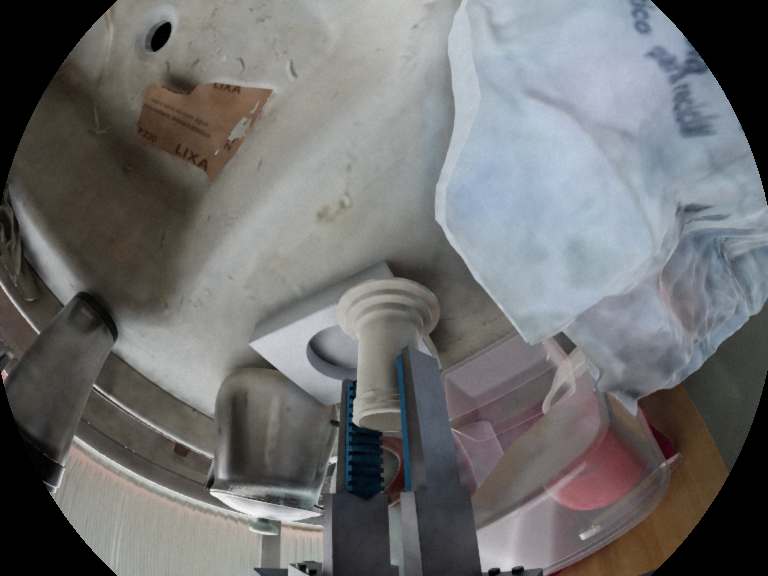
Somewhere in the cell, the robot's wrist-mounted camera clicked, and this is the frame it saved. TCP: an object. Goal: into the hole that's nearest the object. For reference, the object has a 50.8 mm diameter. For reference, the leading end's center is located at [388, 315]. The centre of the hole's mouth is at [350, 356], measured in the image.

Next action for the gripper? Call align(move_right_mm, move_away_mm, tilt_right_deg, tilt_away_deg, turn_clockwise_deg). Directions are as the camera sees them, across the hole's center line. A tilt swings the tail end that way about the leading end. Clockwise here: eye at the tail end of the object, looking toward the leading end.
align(-21.2, 39.1, 4, -7, 0)
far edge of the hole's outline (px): [353, 381]
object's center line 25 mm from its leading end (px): [389, 359]
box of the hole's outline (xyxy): [306, 323, 395, 381]
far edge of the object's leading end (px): [387, 345]
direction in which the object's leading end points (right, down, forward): [-0.01, -0.69, 0.73]
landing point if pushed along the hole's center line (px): [387, 305]
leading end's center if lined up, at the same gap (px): [350, 365]
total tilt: 8°
